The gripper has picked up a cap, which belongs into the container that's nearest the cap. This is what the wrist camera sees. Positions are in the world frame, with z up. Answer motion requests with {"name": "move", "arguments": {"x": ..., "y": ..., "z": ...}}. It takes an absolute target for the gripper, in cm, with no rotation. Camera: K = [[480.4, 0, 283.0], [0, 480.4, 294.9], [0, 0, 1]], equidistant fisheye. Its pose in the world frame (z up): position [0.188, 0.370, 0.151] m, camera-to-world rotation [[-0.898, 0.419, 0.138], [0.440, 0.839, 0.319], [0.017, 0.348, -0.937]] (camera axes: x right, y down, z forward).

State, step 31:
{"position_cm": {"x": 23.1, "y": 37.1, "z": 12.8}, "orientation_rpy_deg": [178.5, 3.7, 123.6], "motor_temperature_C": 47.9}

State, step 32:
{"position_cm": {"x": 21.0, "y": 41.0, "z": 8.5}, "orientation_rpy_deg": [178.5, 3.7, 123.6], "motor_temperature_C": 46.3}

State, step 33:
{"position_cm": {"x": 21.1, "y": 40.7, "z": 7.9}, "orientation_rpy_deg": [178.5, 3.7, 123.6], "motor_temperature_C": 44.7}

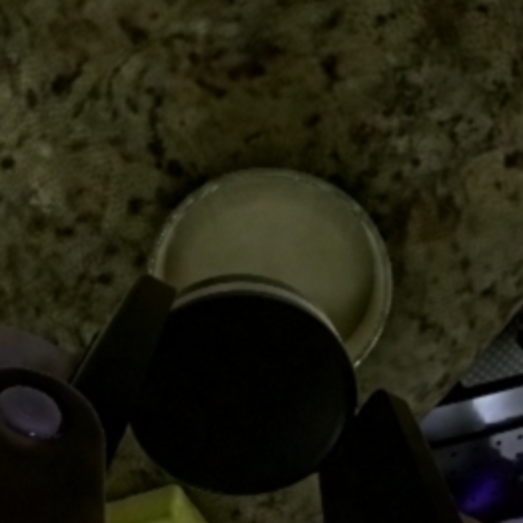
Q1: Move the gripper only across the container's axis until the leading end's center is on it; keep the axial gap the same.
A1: {"name": "move", "arguments": {"x": 20.8, "y": 41.2, "z": 7.9}}
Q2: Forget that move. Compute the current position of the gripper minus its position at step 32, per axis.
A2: {"x": 0.1, "y": -0.3, "z": -0.6}
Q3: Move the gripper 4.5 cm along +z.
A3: {"name": "move", "arguments": {"x": 21.1, "y": 40.7, "z": 12.4}}
